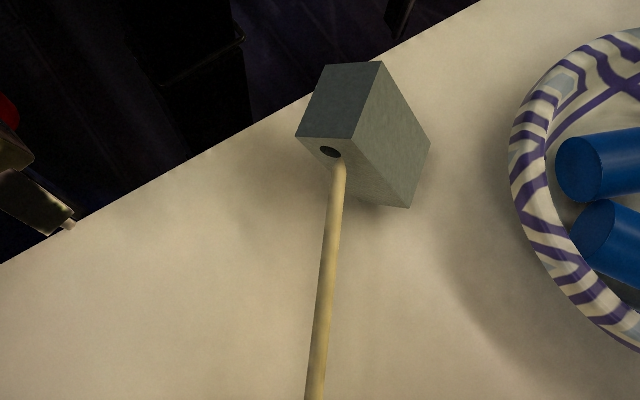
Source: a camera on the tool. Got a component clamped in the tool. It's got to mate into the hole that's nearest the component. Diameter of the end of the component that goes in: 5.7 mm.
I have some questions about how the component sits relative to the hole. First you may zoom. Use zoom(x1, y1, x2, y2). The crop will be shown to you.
zoom(290, 130, 390, 230)
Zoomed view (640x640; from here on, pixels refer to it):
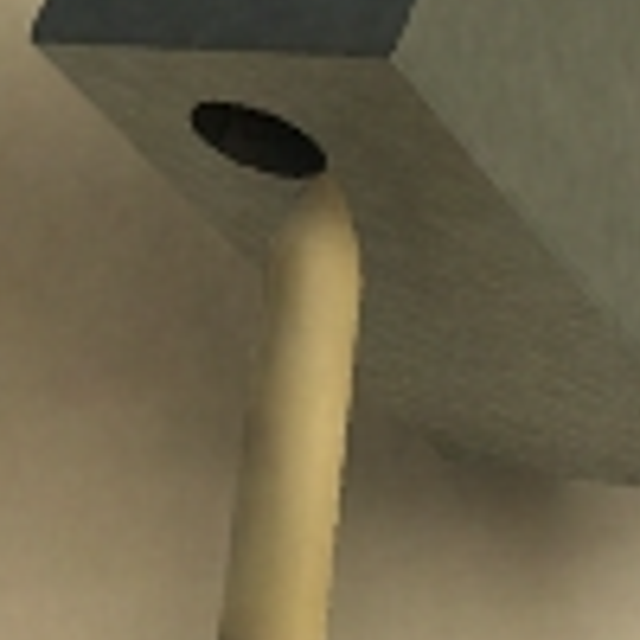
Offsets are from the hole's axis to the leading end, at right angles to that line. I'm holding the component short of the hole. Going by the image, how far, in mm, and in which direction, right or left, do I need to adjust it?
4.3 mm, left
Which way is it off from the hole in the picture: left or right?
Right
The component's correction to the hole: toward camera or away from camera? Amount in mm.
Away from camera, 2.2 mm.
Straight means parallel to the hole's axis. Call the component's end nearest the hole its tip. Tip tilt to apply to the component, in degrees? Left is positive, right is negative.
-14°
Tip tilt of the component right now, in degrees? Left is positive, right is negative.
+14°
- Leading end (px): (322, 182)
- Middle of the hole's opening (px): (257, 140)
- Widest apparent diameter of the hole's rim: 147 px
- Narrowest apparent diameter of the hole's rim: 58 px
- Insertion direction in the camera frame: [0.35, -0.89, 0.29]
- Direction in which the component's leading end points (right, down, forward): [0.12, -0.94, 0.32]
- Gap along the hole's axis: 1.9 mm
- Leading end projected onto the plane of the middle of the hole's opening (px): (333, 154)
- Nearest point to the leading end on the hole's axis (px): (246, 168)
